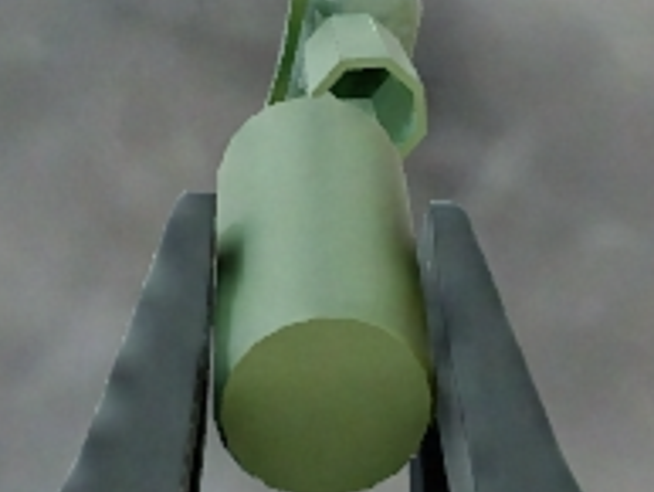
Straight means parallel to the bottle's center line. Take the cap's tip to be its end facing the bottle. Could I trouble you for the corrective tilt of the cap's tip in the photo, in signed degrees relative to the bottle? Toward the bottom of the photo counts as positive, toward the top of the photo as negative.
+9°
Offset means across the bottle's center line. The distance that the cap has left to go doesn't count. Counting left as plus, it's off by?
8 mm
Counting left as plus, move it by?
-8 mm
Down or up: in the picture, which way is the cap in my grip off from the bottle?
down
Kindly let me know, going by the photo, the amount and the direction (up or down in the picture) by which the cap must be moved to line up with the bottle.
Up, 2 mm
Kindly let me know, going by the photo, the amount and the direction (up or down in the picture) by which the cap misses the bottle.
Down, 2 mm
